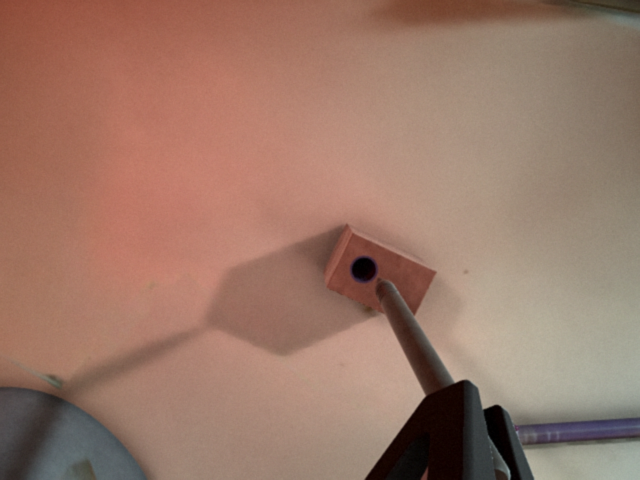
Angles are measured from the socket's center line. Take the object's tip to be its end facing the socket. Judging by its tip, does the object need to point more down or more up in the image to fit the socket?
down
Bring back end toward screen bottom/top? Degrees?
Toward screen top, 4°
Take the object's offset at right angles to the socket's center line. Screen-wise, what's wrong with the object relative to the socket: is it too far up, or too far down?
It's too far down on the screen.
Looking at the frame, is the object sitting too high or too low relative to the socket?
Too low
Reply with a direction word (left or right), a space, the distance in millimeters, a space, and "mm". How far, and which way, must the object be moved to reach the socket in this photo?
left 5.1 mm
